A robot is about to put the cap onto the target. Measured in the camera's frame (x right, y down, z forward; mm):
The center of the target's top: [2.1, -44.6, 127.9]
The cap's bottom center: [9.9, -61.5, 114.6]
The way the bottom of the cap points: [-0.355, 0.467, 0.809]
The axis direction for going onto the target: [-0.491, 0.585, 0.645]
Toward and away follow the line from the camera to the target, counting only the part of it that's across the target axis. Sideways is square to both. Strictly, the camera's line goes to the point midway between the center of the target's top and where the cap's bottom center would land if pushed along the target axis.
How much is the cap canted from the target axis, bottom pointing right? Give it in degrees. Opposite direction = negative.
5
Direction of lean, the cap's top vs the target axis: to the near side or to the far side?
Near side
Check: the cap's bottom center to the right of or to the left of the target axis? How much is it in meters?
0.0045 m left
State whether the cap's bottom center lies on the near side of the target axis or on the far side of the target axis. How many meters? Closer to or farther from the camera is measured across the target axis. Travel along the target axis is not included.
0.0025 m to the far side
